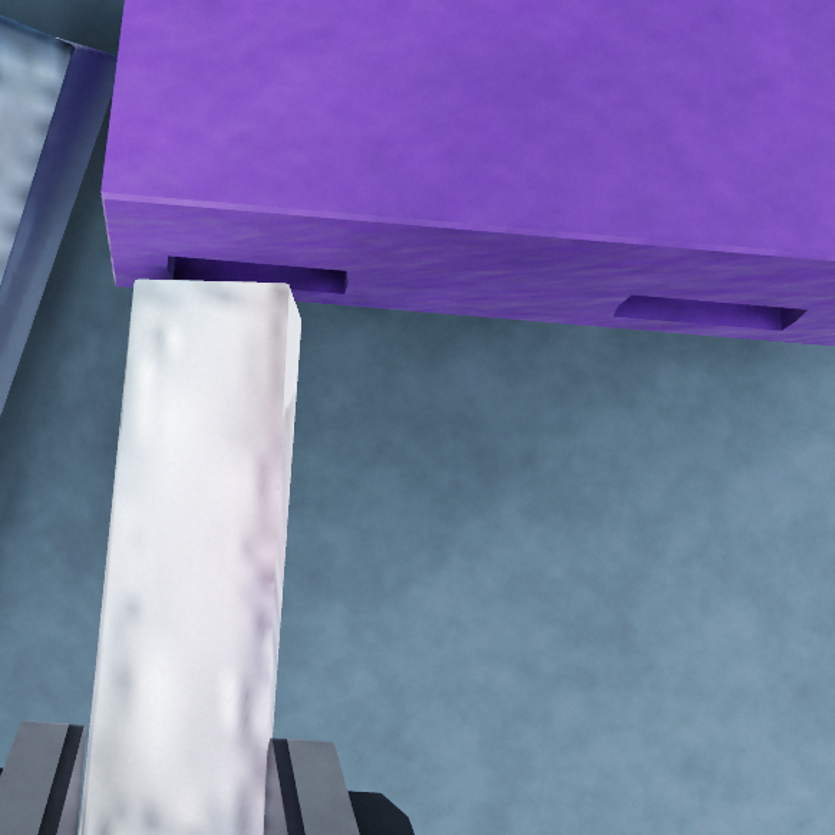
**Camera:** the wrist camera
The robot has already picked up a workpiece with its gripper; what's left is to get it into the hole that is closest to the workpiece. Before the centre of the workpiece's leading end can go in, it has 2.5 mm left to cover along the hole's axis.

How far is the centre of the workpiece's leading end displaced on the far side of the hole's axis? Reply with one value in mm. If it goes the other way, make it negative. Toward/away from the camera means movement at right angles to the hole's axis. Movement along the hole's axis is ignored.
-0.7
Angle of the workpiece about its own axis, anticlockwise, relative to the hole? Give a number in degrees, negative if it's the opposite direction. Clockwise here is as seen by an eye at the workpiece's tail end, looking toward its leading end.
8
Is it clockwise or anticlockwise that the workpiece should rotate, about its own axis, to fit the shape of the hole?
Clockwise
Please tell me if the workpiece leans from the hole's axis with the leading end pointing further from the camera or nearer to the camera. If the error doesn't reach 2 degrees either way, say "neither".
neither
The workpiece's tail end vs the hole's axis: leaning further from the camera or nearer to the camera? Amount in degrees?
Nearer, 1 degree
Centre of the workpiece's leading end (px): (217, 289)
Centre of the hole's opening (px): (257, 275)
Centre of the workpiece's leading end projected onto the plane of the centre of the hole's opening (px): (219, 270)
